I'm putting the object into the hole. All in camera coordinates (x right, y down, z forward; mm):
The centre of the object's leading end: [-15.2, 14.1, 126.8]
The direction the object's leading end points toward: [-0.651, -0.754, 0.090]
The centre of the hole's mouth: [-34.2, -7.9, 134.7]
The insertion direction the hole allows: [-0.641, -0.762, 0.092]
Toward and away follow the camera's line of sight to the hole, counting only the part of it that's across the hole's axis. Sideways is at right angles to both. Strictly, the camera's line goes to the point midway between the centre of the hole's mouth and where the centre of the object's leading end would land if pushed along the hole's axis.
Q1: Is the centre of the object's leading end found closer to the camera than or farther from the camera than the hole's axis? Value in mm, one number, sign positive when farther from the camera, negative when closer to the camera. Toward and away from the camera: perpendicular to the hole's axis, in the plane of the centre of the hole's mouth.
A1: -5.1

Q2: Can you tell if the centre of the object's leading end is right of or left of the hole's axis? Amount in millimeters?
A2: Left, 0.5 mm

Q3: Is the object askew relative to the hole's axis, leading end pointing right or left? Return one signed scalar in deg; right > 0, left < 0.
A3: -0.7

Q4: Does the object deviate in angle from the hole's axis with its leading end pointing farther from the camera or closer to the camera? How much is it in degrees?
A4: 0.0°
